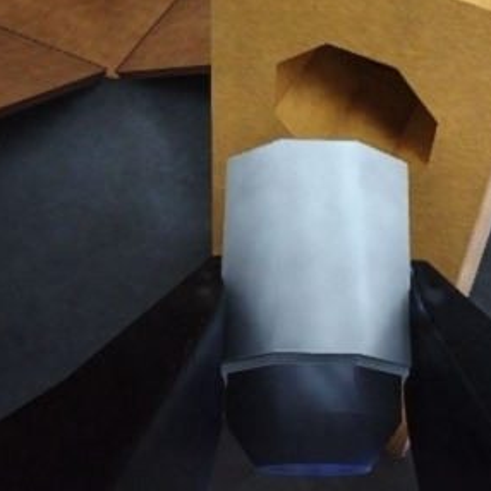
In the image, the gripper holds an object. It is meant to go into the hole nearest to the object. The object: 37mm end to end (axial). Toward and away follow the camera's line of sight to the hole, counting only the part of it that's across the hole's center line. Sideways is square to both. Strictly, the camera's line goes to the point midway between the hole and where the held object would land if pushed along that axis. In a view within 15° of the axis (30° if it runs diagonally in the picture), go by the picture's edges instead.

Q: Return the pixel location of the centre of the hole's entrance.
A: (352, 117)
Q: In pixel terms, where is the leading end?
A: (316, 171)
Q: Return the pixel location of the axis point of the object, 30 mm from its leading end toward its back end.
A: (313, 409)
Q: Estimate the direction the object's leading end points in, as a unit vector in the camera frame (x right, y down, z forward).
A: [0.01, -0.92, 0.38]
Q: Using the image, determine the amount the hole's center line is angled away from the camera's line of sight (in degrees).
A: 49.0°
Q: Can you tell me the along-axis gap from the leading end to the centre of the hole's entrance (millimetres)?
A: 11 mm
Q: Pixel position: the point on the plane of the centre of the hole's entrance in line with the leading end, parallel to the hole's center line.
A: (350, 115)
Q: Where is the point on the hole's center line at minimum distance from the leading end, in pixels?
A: (319, 173)
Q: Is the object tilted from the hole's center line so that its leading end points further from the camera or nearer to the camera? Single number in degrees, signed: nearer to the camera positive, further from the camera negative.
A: 12.5
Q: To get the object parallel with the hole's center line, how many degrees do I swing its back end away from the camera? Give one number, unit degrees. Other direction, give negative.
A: -12.5
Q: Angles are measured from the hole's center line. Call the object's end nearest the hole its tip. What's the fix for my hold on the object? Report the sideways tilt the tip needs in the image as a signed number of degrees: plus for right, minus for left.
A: 27.5°
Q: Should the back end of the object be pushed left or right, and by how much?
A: Left, 27.5°
